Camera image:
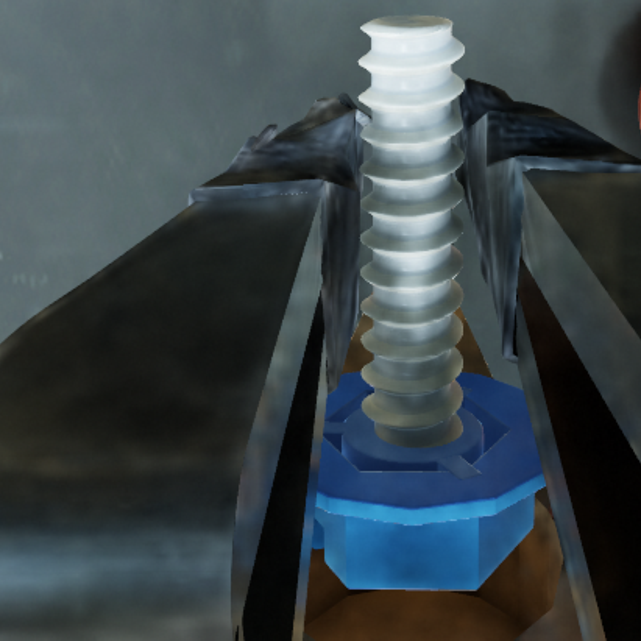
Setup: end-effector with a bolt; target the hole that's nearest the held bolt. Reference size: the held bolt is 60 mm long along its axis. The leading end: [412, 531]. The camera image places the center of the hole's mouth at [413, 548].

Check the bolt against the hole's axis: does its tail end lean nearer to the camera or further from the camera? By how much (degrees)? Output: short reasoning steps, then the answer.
If it were straight, the bolt would be seen about 49° from end-on
It's seen about 59° from end-on
Its tail end leans 59 - 49 = 10° further from the camera, so its leading end points nearer to the camera
Answer: further, 10°
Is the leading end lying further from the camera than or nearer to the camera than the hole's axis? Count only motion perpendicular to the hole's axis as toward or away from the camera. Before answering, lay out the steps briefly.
Leading end at [412, 531], hole at [413, 548]
Gap along the axis ≈ 3.9 mm
Pushed straight in, it lands at [412, 558]
Its miss has a component of 9.6 px nearer to the camera
Scale that way ≈ 6.12 px/mm
Offset = 9.6 / 6.12 = 1.6 mm
Answer: nearer
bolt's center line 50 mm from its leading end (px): [411, 113]
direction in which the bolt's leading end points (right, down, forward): [0.01, 0.98, 0.18]
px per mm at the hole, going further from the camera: 6.1
